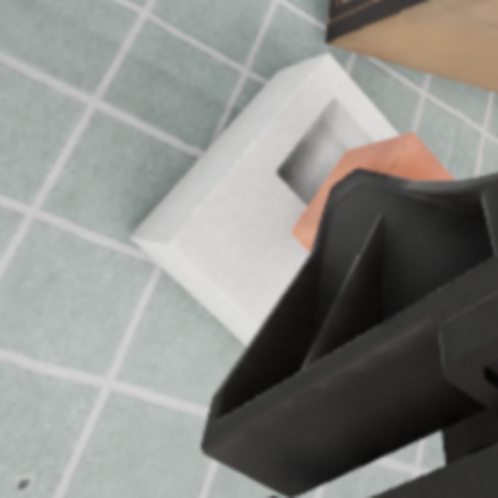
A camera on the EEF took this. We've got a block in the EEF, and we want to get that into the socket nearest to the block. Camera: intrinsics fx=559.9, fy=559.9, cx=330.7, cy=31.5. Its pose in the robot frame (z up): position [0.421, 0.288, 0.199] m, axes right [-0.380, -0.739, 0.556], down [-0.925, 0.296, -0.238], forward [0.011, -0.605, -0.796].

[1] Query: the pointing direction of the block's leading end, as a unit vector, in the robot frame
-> [-0.06, 0.05, -1.00]
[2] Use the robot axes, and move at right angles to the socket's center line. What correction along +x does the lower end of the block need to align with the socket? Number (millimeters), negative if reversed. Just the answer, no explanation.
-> +15.3
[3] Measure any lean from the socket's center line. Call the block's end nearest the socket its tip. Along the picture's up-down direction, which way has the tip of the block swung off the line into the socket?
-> Downward
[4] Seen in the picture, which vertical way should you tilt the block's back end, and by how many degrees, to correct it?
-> Down, 4.3°
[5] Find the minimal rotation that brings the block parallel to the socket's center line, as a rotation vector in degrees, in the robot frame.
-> [-3, -3, 0]
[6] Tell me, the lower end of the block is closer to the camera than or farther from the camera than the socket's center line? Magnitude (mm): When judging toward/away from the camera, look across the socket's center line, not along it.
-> closer, 3.6 mm
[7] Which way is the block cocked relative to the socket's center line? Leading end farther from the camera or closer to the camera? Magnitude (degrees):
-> closer, 0.9°
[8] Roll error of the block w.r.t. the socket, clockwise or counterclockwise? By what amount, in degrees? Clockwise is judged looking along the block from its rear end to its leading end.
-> clockwise, 0.9°
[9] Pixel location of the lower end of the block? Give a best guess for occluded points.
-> (354, 225)
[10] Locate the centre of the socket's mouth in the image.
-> (339, 168)
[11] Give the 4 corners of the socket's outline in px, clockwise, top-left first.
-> (334, 95), (395, 165), (344, 245), (274, 172)
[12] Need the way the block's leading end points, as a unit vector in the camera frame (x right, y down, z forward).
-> [-0.57, 0.31, 0.76]
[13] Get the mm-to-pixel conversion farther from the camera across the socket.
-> 2.3
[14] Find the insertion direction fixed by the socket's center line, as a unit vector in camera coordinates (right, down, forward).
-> [-0.56, 0.24, 0.80]
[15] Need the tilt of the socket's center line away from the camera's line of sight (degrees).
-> 34.7°
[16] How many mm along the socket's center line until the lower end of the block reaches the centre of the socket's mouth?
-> 13.5 mm
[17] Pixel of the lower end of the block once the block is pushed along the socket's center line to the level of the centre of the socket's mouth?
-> (331, 224)
